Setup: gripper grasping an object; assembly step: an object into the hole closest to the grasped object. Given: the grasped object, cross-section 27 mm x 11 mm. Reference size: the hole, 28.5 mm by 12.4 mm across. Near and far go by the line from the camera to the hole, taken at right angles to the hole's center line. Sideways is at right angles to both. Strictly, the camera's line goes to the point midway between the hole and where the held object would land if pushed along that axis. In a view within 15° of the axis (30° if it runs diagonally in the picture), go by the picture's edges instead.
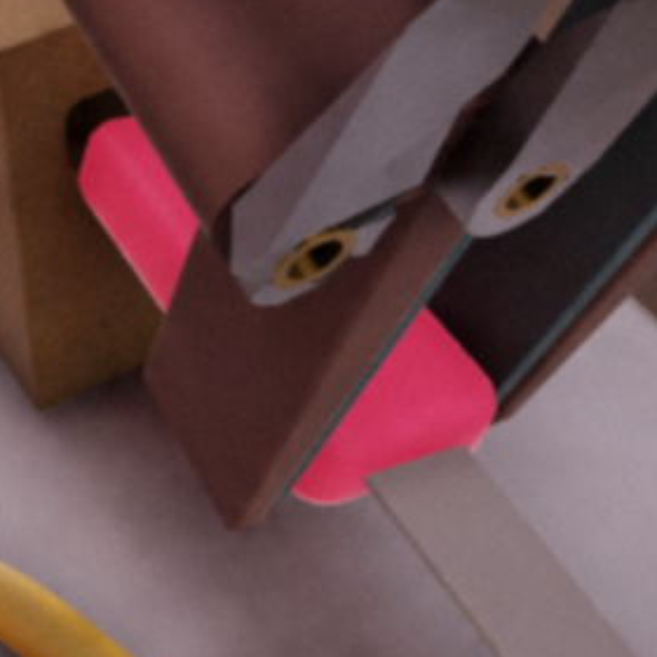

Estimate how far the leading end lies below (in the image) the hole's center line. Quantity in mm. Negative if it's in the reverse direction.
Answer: +3.0

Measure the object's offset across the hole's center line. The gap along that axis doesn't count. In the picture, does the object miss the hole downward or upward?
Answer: It misses downward in the picture.

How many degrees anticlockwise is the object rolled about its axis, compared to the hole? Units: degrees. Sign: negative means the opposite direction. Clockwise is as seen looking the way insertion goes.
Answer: -15.3

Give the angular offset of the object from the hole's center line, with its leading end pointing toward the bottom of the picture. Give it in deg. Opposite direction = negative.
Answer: -5.5

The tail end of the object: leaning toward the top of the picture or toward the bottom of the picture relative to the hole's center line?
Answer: down

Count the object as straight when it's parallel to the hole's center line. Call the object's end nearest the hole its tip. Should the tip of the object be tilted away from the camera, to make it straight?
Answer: Yes

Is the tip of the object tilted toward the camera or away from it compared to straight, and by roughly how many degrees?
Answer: Toward the camera, 3.9°

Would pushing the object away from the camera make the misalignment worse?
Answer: Yes

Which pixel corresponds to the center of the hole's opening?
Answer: (157, 106)

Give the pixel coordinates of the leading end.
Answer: (155, 135)

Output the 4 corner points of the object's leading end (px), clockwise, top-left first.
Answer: (88, 117), (236, 96), (216, 152), (71, 175)

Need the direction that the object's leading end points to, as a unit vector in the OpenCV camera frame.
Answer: [-0.44, -0.60, 0.67]

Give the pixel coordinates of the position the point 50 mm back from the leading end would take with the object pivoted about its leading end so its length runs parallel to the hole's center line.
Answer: (392, 369)

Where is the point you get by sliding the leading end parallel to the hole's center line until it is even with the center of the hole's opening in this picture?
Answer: (150, 130)
